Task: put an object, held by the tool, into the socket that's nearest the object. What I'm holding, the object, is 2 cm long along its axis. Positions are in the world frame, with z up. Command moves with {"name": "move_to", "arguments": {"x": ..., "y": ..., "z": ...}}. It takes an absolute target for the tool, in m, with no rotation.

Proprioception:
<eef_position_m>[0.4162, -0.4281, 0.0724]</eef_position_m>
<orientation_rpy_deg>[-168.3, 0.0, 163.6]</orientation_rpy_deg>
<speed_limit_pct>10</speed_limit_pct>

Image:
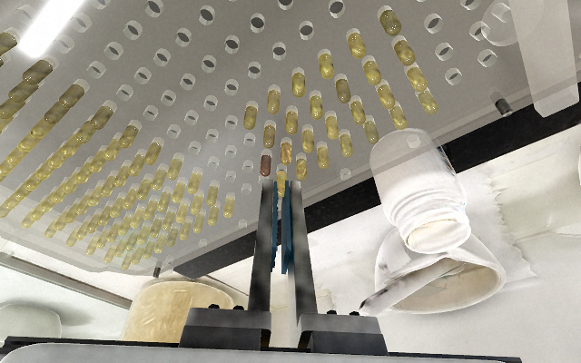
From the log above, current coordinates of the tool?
[0.4162, -0.4281, 0.0724]
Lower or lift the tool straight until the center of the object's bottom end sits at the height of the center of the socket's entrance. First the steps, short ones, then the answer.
Now at [0.4162, -0.4281, 0.0724]
Move by [0.0000, 0.0000, -0.0047]
x: 0.4162 + 0.0000 = 0.4162
y: -0.4281 + 0.0000 = -0.4281
z: 0.0724 - 0.0047 = 0.0677
Answer: {"name": "move_to", "arguments": {"x": 0.4162, "y": -0.4281, "z": 0.0677}}
